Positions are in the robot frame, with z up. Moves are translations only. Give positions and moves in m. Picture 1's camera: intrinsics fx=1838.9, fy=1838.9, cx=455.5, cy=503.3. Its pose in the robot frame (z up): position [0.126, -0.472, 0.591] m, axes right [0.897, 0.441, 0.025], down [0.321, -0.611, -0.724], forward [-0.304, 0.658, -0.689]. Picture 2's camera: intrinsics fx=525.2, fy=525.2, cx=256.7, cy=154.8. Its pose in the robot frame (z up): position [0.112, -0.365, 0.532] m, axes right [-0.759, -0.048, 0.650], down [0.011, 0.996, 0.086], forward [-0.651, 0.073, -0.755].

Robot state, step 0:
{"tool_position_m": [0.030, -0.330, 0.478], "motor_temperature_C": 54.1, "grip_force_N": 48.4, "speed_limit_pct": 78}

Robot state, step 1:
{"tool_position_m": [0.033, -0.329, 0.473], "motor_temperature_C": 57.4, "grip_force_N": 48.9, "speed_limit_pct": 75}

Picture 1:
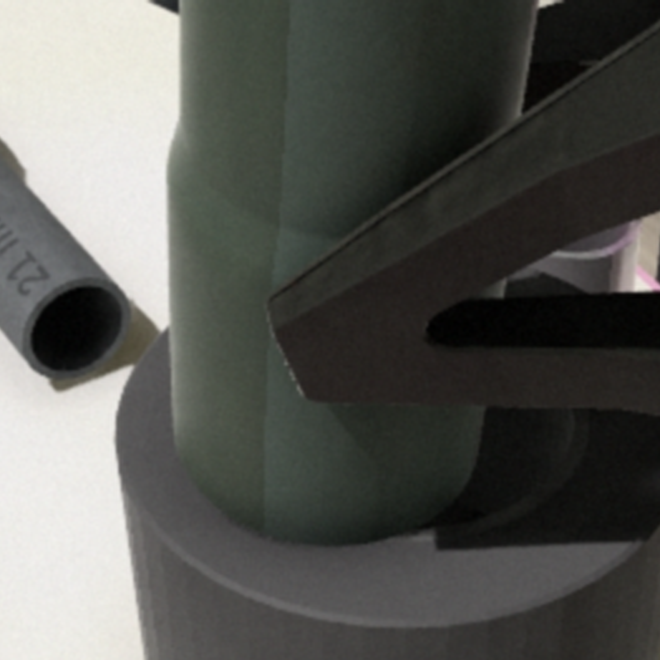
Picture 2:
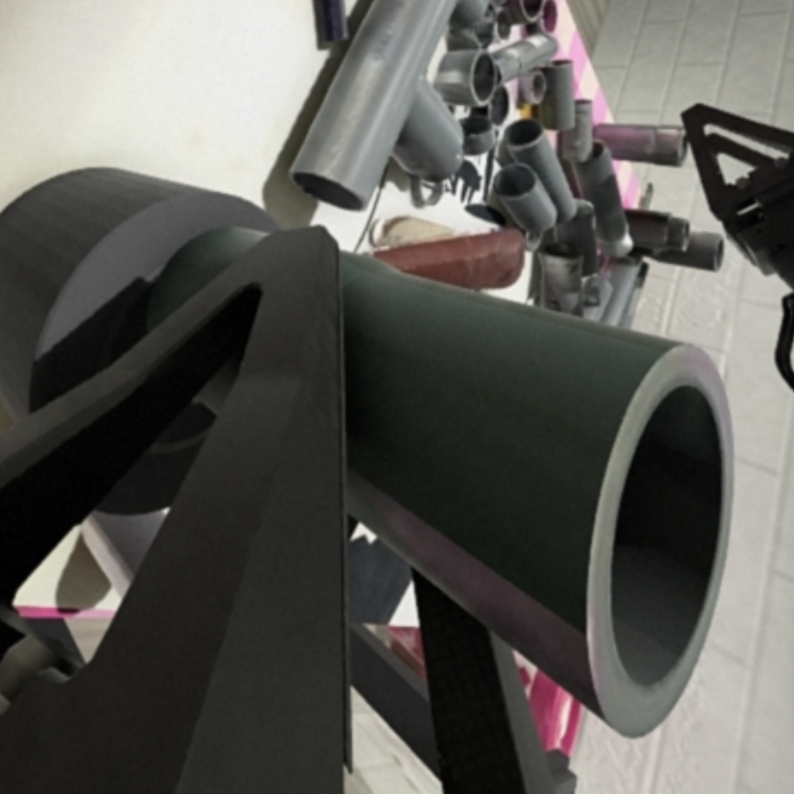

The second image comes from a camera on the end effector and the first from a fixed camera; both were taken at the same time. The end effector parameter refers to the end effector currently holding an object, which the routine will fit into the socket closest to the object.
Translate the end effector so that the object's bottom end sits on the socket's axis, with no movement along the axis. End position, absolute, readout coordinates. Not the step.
[0.039, -0.319, 0.473]
